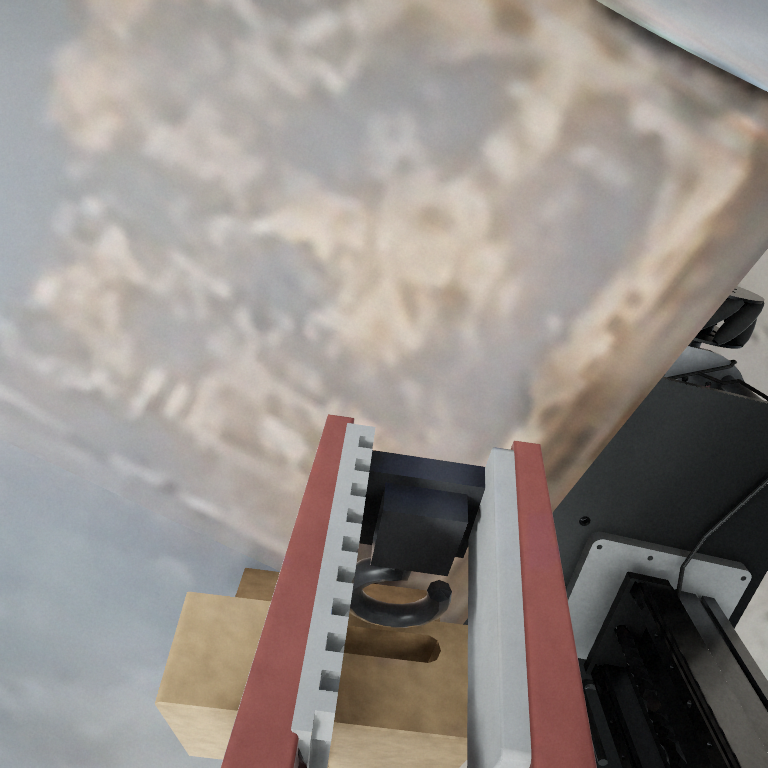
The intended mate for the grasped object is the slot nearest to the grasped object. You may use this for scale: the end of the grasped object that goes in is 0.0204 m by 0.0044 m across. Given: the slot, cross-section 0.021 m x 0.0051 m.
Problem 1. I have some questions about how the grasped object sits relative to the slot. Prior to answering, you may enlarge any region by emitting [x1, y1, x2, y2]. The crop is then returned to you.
[210, 430, 470, 690]
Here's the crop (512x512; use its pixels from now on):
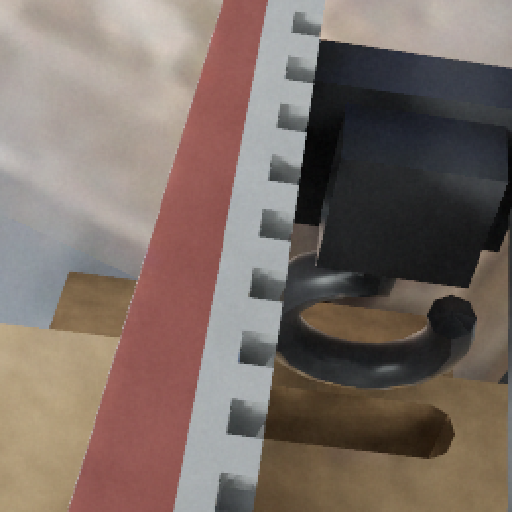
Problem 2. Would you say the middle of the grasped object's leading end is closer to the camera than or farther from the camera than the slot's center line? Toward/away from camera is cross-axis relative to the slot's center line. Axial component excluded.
Farther
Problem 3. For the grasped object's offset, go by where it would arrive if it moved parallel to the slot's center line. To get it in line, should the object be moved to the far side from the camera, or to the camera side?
To the camera side, 3.3 mm.
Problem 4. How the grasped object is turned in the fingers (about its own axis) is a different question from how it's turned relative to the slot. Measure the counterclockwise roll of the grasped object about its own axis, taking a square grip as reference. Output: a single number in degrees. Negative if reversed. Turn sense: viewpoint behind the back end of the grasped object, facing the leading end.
1
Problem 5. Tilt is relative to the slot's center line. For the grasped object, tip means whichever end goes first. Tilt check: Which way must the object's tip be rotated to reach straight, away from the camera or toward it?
The tip must be rotated 8° away from the camera.
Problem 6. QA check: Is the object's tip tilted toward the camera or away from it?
The tip is tilted 8° toward the camera.
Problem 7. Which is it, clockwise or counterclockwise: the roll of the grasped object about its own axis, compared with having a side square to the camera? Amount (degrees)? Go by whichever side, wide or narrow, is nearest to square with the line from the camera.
11 degrees counterclockwise
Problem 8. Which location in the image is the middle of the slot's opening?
(345, 421)
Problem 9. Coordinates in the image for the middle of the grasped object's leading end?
(347, 376)
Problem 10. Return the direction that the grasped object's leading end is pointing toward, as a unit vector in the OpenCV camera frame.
[-0.14, 0.73, 0.67]
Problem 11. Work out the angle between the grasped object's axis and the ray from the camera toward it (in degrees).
29
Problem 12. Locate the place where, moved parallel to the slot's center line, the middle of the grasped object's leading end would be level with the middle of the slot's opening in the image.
(344, 384)
